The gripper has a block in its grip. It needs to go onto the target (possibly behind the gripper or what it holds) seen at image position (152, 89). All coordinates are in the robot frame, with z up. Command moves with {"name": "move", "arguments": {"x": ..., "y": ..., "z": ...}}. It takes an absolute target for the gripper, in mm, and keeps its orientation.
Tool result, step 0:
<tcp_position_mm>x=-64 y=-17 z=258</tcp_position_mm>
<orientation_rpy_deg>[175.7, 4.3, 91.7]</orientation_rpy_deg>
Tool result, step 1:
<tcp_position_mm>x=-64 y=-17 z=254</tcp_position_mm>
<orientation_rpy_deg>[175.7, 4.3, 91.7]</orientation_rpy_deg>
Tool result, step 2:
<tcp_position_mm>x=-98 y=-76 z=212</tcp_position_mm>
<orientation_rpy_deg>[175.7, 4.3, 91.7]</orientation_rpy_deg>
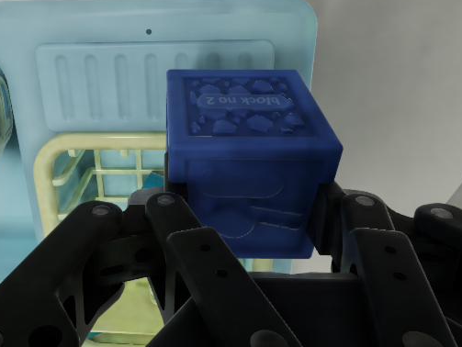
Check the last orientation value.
[175.7, 4.3, 91.7]

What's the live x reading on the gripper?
-98

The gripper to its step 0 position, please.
{"name": "move", "arguments": {"x": -64, "y": -17, "z": 258}}
